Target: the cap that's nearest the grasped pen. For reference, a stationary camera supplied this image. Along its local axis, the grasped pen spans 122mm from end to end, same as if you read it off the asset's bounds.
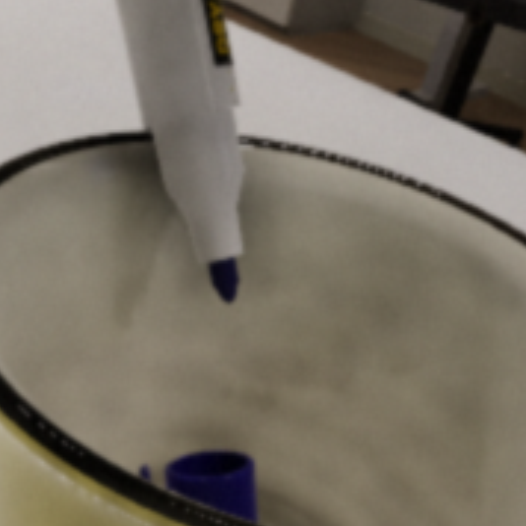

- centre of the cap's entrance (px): (209, 463)
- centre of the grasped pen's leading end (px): (230, 303)
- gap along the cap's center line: 26.9 mm
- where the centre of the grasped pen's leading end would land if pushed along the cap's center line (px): (241, 460)
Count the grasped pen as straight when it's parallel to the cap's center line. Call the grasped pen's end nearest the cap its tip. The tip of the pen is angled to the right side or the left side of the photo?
It is angled to the right side.
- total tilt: 8°
